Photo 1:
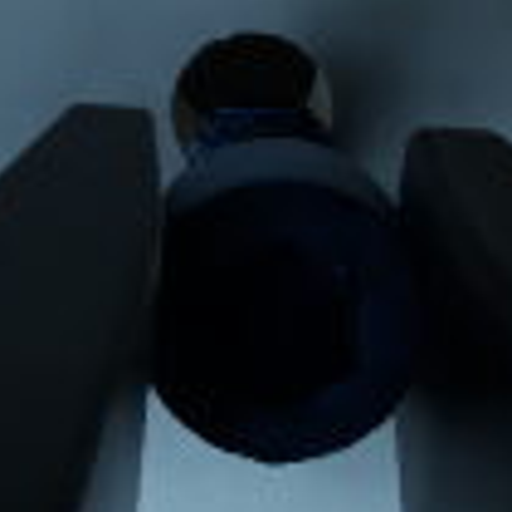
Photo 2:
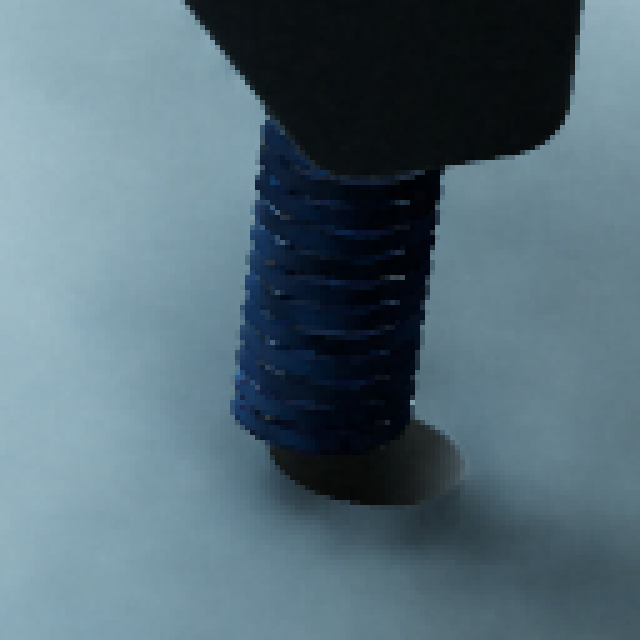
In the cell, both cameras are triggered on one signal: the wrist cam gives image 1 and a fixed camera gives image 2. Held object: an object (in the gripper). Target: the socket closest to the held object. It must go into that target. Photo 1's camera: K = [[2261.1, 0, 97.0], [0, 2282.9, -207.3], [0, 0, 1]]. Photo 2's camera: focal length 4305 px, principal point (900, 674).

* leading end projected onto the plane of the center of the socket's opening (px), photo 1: (260, 155)
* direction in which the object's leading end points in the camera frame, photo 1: [0.04, -0.08, 1.00]
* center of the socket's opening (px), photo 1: (251, 111)
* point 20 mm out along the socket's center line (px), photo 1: (262, 199)
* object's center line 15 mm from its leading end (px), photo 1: (271, 239)
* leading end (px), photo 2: (321, 413)
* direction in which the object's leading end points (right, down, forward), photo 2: [-0.18, 0.83, 0.53]
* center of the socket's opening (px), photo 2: (367, 452)
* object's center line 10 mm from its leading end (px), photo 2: (344, 223)
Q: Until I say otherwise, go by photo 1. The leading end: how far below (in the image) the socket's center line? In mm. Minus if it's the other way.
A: +2.5
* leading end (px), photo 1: (261, 164)
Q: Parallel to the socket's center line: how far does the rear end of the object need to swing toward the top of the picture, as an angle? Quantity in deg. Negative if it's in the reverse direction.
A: +1
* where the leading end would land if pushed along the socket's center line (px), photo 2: (315, 456)
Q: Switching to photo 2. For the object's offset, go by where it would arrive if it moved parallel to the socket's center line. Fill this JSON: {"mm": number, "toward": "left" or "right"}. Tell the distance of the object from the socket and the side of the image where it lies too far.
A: {"mm": 2.3, "toward": "left"}
